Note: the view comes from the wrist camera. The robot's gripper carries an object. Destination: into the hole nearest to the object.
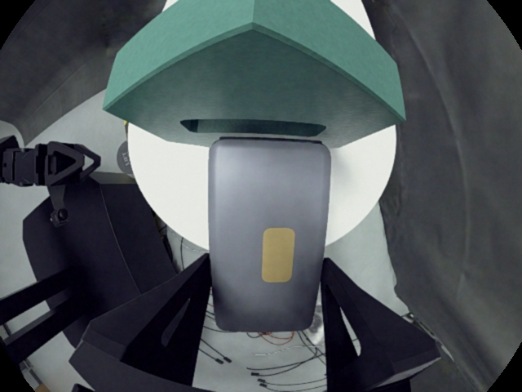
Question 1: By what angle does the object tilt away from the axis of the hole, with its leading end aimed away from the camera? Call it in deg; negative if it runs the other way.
-4
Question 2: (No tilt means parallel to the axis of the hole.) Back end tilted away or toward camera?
away
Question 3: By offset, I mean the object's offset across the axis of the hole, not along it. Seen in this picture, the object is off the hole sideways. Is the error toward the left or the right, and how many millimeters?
Toward the right, 9 mm
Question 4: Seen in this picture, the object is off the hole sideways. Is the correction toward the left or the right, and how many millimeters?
Toward the left, 9 mm
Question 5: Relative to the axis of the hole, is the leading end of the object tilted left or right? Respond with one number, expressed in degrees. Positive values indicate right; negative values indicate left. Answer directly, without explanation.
-1
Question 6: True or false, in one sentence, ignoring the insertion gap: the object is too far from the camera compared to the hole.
True, it is too far from the camera.
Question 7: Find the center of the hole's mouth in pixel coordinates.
x=252, y=127
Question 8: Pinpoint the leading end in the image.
x=270, y=139
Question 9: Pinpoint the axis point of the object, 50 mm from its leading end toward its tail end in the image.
x=267, y=232
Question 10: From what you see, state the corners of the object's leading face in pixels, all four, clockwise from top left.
x=217, y=136, x=324, y=140, x=315, y=144, x=222, y=140
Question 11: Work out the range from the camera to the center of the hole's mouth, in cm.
10.1 cm
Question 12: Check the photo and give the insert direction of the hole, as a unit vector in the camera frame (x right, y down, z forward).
[0.04, -1.00, -0.05]
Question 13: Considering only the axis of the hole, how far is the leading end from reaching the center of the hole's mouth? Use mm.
4 mm
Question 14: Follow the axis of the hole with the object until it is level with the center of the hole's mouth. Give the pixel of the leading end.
x=270, y=133
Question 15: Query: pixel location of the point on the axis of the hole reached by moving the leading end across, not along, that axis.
x=252, y=134
